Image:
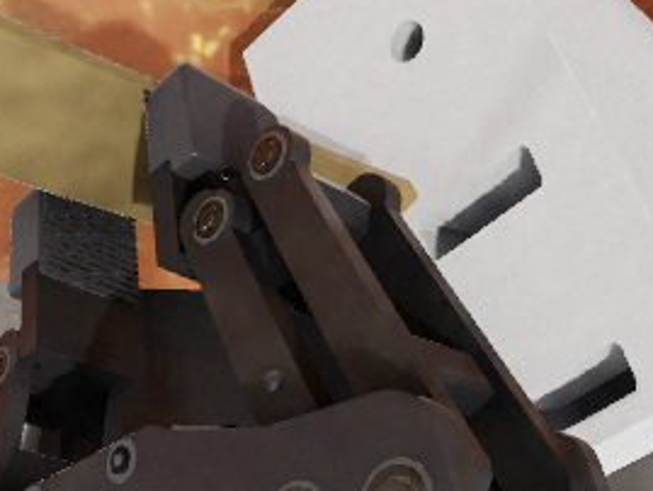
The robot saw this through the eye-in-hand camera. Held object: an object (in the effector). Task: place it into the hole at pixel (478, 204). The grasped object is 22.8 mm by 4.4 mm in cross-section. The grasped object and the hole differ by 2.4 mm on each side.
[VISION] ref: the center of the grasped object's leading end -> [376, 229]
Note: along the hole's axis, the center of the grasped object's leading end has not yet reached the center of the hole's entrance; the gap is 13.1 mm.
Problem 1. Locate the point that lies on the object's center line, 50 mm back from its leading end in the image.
[164, 160]
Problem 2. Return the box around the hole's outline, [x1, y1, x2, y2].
[417, 142, 545, 263]
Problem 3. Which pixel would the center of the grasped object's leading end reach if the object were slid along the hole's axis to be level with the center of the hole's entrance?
[420, 238]
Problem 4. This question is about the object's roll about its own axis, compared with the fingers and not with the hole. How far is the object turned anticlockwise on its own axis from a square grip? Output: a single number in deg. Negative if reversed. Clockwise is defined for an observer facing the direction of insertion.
10
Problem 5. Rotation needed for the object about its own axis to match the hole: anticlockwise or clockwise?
clockwise
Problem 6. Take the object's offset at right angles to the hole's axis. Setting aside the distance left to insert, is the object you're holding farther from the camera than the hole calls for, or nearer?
Farther
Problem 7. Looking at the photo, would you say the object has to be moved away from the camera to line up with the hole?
No
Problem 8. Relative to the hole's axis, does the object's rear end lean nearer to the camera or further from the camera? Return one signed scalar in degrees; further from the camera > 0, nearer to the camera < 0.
0
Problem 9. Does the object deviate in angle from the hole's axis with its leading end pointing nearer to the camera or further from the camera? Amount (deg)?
0°
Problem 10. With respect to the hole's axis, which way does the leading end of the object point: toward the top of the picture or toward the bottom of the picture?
down
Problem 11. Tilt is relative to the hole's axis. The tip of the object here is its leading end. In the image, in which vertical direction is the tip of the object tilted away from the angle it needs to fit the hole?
Down
